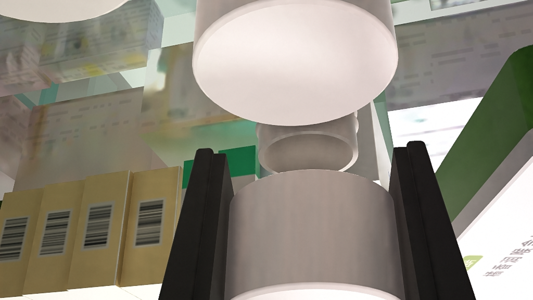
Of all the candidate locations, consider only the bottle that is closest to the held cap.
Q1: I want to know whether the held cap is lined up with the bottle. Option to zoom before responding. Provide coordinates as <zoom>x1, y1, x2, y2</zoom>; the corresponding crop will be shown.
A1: <zoom>140, 0, 440, 300</zoom>
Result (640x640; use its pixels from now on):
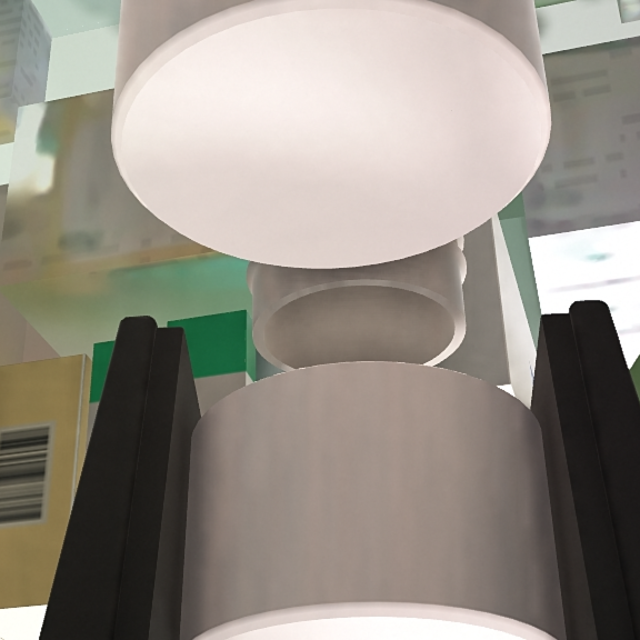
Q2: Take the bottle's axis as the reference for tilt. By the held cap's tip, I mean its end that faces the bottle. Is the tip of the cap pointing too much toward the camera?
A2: No
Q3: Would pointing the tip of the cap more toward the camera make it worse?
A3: No
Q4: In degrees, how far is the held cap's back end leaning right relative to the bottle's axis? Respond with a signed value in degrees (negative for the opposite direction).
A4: -0.9
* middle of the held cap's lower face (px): (364,449)
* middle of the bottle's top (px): (358,335)
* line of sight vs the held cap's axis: 63.0°
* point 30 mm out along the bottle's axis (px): (369,574)
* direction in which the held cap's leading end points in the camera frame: [0.02, -0.84, 0.55]
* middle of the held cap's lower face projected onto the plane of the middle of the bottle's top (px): (359,334)
